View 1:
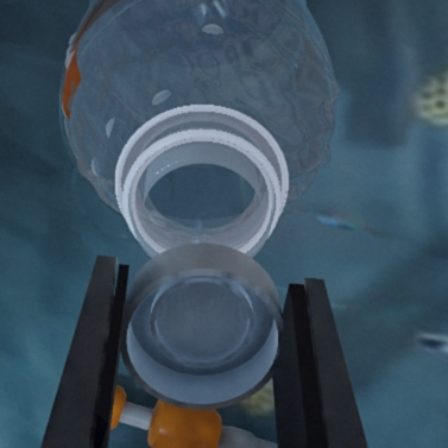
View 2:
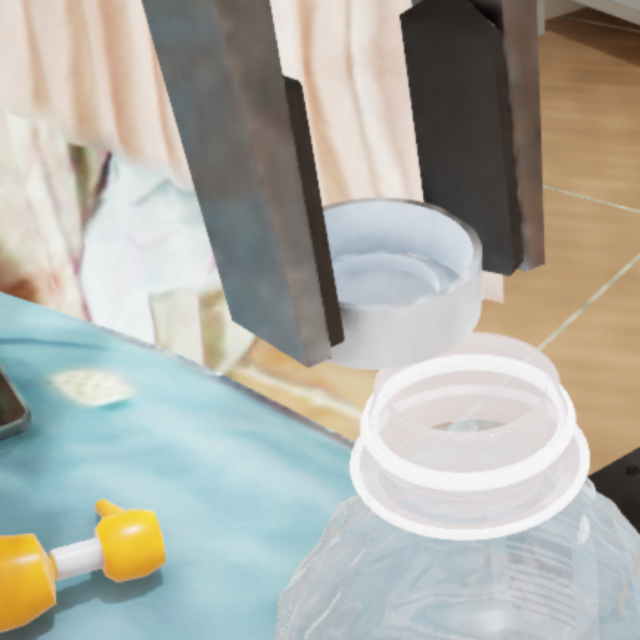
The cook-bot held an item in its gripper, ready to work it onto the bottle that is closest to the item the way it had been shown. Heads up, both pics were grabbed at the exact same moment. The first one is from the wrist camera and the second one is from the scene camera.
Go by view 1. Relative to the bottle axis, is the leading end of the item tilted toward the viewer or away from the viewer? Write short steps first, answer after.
Leading end at (201, 310)
10 mm back along its center line: (202, 336)
If it were straight, that would be at (202, 338)
The difference has a component of 2.6 px toward the viewer
At about 3.91 px/mm, that's 2.6 / 3.91 = 0.7 mm
Its tail end leans asin(0.7 / 10) = 4° that way, so its leading end points away from the viewer
So: Away

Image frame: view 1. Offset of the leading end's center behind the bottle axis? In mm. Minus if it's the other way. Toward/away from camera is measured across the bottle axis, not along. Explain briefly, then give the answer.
View 1: leading end at (201, 310), bottle at (202, 217)
View 2: leading end at (379, 310), bottle at (466, 383)
Let g be the gap along the axis, d the offset away from view 1's camera, and s the offset to the right in view 1
s ≈ -0.4 mm
In view 1 it looks 20.3 mm out along the axis: 0.49 g + 0.87 d = 20.3
In view 2 it looks 12.8 mm out along the axis: 0.82 g + 0.41 d - 0.41 s = 12.8
Solving: g = 5.2 mm, d = 20.4 mm
So: +20.4

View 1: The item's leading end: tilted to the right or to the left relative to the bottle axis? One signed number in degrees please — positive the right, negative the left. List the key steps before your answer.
Leading end at (201, 310)
10 mm back along its center line: (202, 336)
If it were straight, that would be at (202, 338)
The difference has a component of 0.1 px to the right
At about 4.81 px/mm, that's 0.1 / 4.81 = 0.0 mm
Its tail end leans asin(0.0 / 10) = 0° that way
So: 0
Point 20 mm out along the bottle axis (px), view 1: (203, 268)
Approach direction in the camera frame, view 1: [0.00, -0.43, 0.90]
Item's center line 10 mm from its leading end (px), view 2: (377, 260)
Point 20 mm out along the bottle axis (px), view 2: (461, 276)
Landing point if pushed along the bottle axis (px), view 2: (381, 337)
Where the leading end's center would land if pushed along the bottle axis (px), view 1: (201, 296)

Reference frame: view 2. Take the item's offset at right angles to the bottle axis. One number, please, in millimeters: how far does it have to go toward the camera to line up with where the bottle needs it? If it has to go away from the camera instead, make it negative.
+15.2 mm

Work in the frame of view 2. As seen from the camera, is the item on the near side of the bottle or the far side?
far
